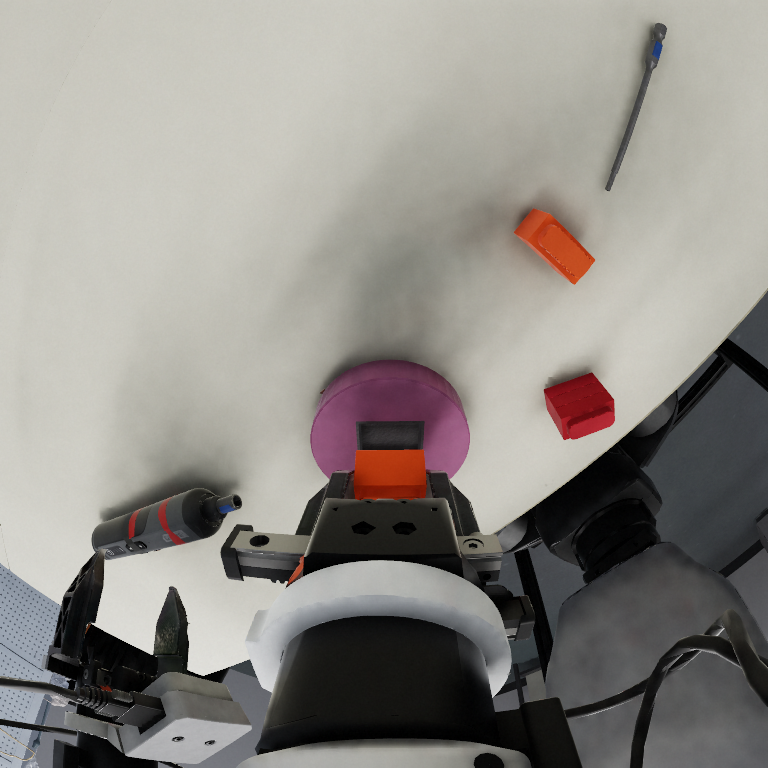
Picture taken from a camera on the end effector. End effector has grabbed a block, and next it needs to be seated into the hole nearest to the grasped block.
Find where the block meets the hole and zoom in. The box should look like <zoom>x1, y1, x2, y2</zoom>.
<zoom>320, 380, 470, 530</zoom>
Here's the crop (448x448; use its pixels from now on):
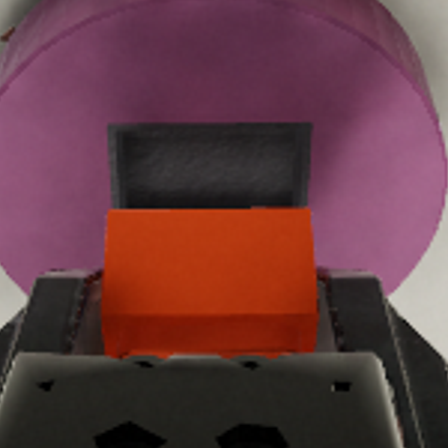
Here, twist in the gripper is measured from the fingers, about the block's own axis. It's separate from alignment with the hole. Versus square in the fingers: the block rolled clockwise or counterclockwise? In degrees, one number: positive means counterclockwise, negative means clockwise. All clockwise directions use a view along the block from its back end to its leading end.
-1
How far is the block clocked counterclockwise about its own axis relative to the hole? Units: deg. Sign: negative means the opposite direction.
0
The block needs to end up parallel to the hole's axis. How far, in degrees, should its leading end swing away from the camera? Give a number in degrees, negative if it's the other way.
9
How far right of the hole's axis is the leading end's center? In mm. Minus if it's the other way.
-0.2
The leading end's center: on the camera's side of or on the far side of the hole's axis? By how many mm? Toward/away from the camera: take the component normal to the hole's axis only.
camera's side, 2.4 mm
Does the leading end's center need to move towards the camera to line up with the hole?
no
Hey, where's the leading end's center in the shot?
[209, 270]
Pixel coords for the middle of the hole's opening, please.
[209, 201]
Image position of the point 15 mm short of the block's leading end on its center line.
[209, 346]
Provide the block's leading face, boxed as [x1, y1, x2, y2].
[107, 207, 310, 324]
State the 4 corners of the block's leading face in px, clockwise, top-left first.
[107, 208], [310, 207], [299, 323], [119, 324]
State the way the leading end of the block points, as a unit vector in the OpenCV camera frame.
[0.01, -0.64, 0.77]
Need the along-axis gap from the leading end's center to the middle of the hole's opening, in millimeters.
20.1 mm
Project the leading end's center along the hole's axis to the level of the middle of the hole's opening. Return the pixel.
[208, 191]
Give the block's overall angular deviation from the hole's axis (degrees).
9°
